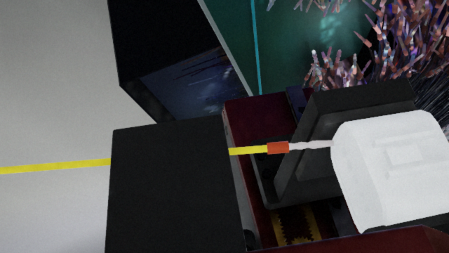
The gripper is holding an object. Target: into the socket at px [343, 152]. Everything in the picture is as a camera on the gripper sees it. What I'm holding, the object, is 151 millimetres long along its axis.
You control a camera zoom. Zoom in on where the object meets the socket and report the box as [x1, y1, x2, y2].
[250, 70, 390, 210]
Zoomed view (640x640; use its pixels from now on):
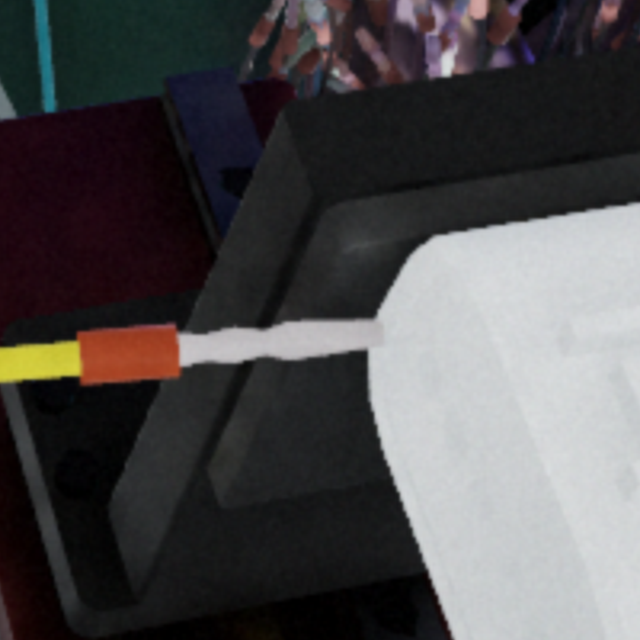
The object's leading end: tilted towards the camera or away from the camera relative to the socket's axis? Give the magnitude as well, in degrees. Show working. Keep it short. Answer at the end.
If it were straight, the object would be seen about 67° from end-on
It's seen about 79° from end-on
Its tail end leans 79 - 67 = 12° away from the camera, so its leading end points towards the camera
Final answer: 12 degrees towards
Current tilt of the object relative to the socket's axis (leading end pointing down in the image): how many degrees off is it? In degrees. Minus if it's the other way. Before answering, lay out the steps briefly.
Leading end at (382, 333)
10 mm back along its center line: (210, 347)
If it were straight, that would be at (220, 360)
The difference has a component of 15.3 px up in the image
At about 17.39 px/mm, that's 15.3 / 17.39 = 0.9 mm
Its tail end leans asin(0.9 / 10) = 5° that way, so its leading end points down in the image
Final answer: +5
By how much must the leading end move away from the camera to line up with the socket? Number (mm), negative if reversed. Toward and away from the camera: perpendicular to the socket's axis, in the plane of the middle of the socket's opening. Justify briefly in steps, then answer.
Leading end at (382, 333), socket at (425, 376)
Gap along the axis ≈ 1.5 mm
Pushed straight in, it lands at (405, 329)
Its miss has a component of 10.9 px away from the camera
Scale that way ≈ 7.15 px/mm
Offset = 10.9 / 7.15 = 1.5 mm
Final answer: -1.5
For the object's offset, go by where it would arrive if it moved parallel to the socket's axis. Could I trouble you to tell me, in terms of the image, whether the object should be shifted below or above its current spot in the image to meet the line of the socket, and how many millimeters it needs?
Below, 2.9 mm
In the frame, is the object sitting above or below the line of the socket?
Above
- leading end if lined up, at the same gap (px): (402, 380)
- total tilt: 13 degrees
